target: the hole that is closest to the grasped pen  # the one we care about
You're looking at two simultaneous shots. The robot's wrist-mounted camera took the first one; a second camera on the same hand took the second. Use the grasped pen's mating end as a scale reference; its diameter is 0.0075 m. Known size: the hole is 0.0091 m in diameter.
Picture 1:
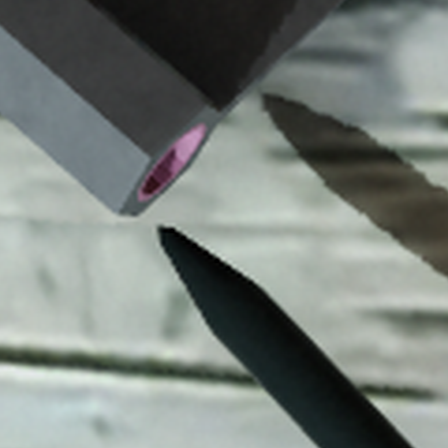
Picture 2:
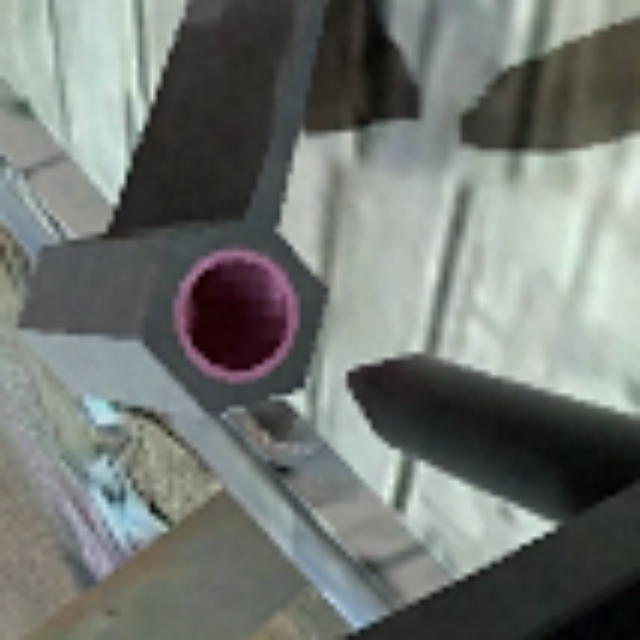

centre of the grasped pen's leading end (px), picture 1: [155, 223]
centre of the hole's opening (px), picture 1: [171, 162]
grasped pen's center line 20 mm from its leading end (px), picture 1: [273, 349]
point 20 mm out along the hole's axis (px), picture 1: [311, 284]
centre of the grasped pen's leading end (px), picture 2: [350, 377]
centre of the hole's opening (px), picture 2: [237, 315]
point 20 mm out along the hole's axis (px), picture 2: [360, 315]
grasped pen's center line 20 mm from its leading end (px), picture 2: [448, 415]
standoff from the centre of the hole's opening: 1.2 mm
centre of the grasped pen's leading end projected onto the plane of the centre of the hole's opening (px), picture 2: [343, 376]
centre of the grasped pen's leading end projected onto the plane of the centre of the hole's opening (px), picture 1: [148, 216]
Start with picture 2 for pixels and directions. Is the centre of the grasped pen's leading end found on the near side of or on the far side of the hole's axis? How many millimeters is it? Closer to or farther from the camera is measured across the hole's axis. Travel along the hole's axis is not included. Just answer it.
far side, 9.8 mm
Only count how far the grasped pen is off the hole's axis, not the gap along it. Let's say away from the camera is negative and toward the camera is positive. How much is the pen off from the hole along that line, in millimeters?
-9.8 mm
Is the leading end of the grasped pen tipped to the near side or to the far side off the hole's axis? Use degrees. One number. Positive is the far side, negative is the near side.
+9
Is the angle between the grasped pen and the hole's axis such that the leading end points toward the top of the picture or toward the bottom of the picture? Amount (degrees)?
up, 6°
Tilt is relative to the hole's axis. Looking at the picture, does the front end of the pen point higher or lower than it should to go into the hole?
higher
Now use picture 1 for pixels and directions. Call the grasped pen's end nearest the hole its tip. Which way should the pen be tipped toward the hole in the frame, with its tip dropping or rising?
dropping
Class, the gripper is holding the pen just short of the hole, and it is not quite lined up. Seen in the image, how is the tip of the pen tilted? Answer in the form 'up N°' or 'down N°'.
up 5°
